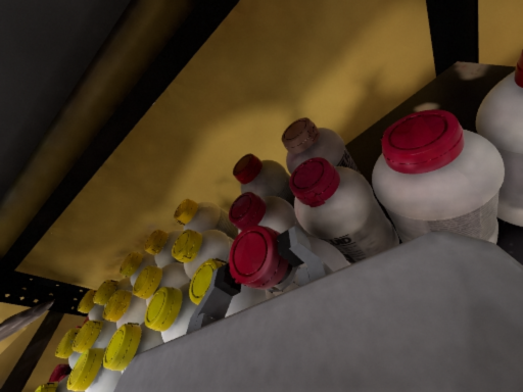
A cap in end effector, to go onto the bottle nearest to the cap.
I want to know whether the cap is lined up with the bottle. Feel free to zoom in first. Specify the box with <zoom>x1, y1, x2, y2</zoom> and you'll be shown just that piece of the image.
<zoom>210, 210, 320, 320</zoom>
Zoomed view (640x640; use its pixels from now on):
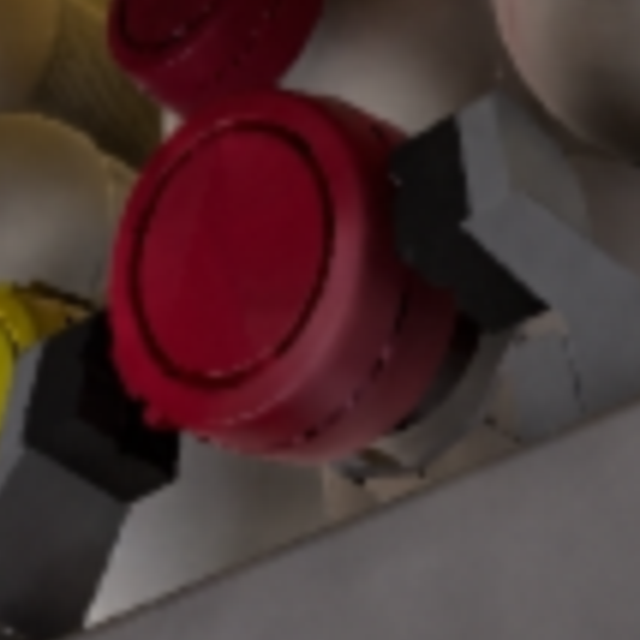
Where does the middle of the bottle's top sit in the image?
(384, 310)
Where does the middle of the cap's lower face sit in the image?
(311, 283)
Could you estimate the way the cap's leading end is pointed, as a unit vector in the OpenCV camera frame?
[0.60, 0.41, 0.68]
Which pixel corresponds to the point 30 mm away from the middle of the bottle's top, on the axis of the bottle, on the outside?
(230, 219)
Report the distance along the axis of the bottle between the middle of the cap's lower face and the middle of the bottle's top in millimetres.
7 mm
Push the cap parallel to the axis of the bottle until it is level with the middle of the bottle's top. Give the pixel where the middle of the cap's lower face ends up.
(344, 302)
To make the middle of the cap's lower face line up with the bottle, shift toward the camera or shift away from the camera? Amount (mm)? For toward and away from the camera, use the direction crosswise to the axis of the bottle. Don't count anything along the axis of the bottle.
toward, 7 mm
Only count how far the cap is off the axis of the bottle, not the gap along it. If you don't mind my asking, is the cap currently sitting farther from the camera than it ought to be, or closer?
farther
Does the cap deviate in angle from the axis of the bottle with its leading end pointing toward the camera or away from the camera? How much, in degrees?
away, 7°
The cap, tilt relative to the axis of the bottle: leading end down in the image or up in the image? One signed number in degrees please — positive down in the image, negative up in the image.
-7
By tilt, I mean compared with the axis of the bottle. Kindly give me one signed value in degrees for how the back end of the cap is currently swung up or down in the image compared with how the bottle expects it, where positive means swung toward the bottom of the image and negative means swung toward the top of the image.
+7°
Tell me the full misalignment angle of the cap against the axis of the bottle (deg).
10°
